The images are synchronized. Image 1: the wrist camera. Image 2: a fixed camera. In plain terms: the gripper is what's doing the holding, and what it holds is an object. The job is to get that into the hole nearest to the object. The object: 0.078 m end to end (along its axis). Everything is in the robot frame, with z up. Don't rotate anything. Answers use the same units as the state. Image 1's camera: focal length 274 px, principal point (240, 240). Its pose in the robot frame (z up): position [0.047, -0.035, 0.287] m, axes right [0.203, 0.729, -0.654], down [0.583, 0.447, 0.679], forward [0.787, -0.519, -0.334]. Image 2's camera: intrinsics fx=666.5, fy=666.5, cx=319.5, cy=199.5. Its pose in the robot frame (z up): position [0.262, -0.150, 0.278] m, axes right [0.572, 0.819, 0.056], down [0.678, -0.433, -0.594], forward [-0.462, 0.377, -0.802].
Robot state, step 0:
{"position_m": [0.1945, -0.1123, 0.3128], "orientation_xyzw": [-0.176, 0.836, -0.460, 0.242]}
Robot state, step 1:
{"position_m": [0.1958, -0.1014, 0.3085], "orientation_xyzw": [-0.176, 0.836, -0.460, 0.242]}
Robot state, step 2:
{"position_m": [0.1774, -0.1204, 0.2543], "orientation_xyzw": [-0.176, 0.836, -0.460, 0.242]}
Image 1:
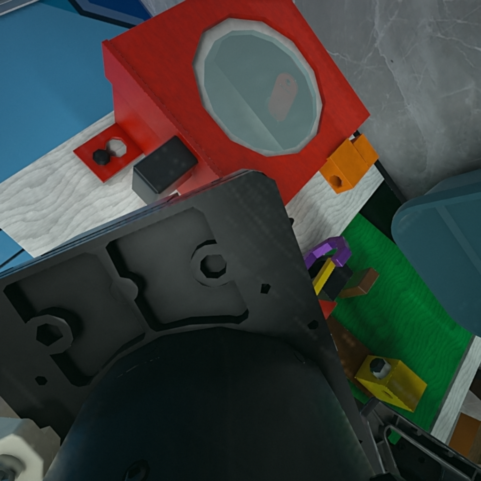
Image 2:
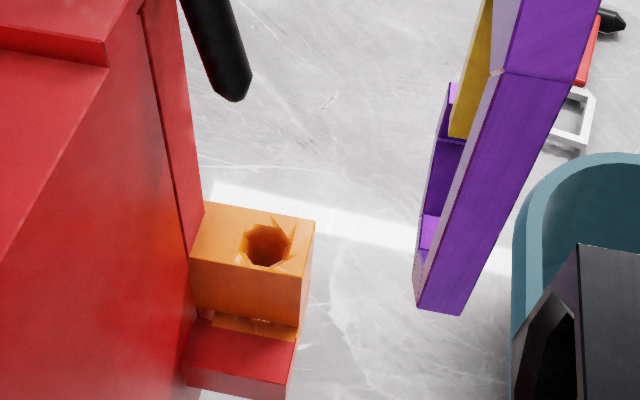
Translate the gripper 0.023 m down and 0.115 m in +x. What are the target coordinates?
[0.2924, -0.1204, 0.2313]
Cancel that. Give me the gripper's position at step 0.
[0.1945, -0.1123, 0.3128]
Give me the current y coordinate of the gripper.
-0.1204 m
